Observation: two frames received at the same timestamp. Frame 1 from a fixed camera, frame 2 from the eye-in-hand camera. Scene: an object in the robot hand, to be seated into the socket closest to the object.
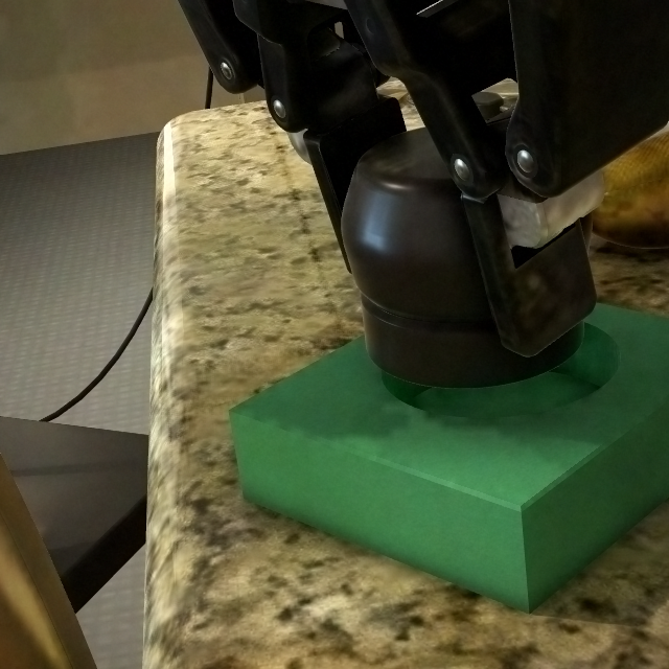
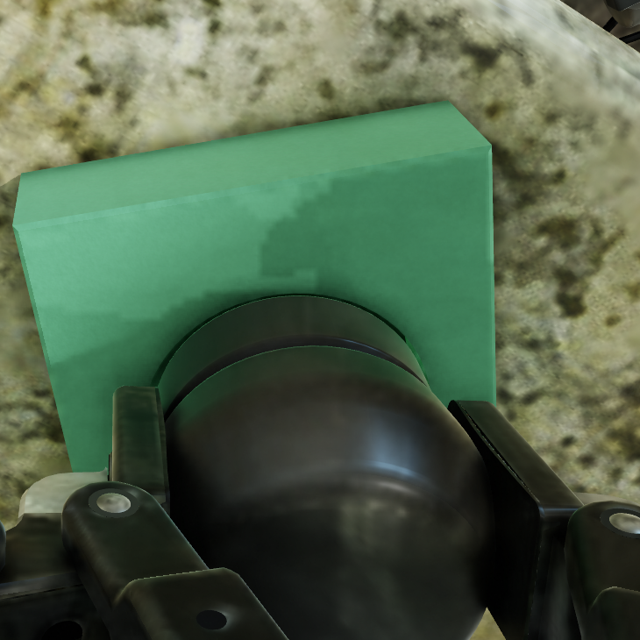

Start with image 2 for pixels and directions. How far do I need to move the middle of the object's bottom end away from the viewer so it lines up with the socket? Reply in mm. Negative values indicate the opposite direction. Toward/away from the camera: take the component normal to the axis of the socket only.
8.5
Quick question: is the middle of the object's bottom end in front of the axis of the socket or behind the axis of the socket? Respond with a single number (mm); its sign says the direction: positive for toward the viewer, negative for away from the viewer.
8.5
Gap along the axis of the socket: 9.1 mm
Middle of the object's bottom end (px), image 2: (288, 412)
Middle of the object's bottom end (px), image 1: (474, 339)
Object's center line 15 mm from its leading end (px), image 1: (470, 275)
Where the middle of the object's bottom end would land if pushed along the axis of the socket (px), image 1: (477, 376)
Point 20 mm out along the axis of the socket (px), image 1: (492, 279)
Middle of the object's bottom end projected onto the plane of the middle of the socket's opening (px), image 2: (279, 382)
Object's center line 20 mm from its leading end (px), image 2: (306, 490)
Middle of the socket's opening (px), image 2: (286, 420)
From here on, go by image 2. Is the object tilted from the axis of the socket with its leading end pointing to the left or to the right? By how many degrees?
2 degrees right
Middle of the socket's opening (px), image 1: (499, 361)
